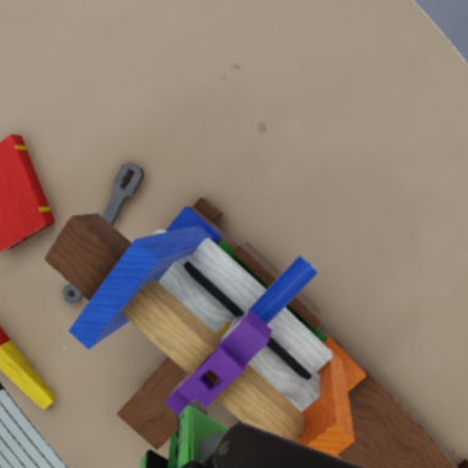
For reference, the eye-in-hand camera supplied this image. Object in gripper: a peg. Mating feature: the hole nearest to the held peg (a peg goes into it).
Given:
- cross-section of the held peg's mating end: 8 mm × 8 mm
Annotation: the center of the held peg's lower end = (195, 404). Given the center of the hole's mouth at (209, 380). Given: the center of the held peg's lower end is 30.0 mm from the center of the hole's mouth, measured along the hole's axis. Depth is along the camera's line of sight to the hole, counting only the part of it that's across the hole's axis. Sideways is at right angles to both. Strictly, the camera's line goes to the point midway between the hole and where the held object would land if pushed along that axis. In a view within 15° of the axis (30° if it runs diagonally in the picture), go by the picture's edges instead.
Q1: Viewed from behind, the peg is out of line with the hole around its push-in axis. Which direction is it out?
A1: Clockwise
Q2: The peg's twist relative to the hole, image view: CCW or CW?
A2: CW
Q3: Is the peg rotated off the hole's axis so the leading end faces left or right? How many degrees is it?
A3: Can't tell exactly from this view: probably between 32 degrees left and 3 degrees right. I'd look again from closer, or from another side.
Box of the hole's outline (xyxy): [198, 369, 221, 391]
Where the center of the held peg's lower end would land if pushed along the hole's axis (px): (210, 380)
